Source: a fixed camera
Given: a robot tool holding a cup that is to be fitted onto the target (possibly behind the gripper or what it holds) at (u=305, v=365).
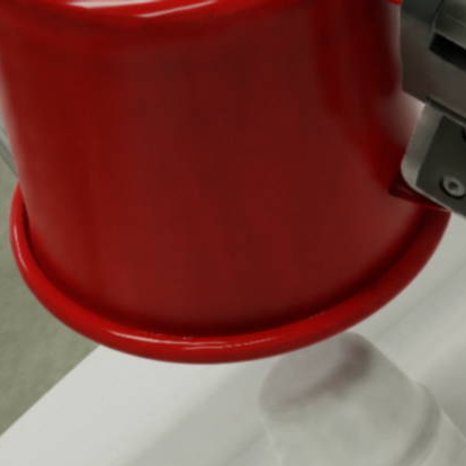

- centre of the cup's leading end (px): [233, 204]
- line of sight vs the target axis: 60°
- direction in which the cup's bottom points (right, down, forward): [0.11, 0.67, 0.74]
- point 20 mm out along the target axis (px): [257, 296]
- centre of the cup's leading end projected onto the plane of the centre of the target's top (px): [318, 328]
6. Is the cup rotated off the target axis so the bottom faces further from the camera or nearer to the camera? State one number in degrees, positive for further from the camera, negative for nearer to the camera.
+21
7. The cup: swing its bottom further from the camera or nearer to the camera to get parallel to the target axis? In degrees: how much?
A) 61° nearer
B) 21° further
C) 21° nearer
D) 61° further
C
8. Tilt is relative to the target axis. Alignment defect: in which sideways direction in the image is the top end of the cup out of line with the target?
Right
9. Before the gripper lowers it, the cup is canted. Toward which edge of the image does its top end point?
Right
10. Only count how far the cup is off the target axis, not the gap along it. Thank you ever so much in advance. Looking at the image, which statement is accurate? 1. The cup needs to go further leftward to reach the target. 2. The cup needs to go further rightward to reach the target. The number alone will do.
1
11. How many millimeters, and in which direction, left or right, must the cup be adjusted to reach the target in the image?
6.7 mm, left
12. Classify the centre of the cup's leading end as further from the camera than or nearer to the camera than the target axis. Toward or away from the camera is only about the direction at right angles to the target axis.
further
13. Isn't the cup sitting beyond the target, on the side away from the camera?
Yes
